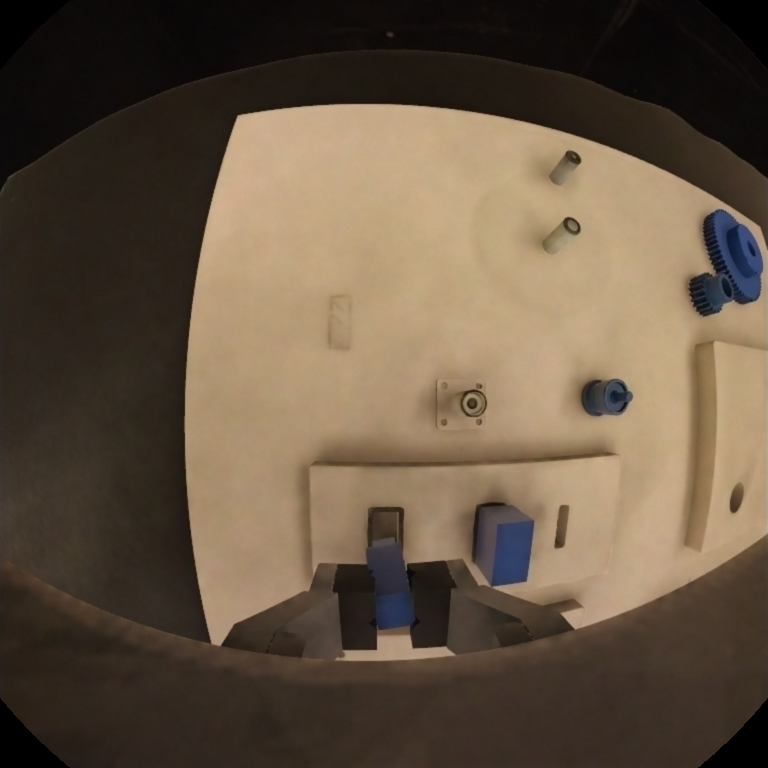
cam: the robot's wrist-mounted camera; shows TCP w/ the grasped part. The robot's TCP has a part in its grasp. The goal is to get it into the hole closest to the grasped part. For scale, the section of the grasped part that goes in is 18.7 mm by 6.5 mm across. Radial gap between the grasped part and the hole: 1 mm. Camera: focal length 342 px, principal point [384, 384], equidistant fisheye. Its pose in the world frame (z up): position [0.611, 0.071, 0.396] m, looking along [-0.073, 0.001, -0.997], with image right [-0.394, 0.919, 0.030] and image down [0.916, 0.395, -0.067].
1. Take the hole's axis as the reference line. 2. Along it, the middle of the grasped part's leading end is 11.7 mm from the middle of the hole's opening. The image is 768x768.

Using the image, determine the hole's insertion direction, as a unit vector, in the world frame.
[0.00, 0.00, -1.00]
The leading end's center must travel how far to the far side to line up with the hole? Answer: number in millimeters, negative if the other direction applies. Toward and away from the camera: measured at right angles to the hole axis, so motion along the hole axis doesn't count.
-3.8
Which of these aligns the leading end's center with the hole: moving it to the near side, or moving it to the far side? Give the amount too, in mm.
Near side, 3.8 mm
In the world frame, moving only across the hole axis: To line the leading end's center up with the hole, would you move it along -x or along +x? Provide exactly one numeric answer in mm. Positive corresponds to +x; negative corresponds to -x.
-3.3
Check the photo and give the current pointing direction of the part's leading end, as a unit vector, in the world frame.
[0.03, 0.01, -1.00]
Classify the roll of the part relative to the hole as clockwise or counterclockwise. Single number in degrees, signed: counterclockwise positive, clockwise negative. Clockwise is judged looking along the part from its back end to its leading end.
11
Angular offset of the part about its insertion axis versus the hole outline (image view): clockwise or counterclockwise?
counterclockwise
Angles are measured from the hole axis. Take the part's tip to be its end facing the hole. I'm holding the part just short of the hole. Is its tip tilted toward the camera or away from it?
Away from the camera.
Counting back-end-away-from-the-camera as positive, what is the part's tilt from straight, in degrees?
-2 degrees
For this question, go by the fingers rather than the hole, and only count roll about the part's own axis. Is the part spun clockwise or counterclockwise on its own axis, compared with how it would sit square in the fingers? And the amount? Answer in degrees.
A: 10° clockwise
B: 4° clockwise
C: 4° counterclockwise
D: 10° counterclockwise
D
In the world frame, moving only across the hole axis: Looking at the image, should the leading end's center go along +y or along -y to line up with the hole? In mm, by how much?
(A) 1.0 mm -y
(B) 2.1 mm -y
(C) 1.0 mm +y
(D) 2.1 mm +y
B
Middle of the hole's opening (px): [385, 540]
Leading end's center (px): [388, 566]
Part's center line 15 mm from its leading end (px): [391, 589]
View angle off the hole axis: 22°
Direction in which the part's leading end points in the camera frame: [-0.03, 0.10, 0.99]
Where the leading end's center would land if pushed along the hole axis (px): [387, 550]
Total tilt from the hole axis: 2°
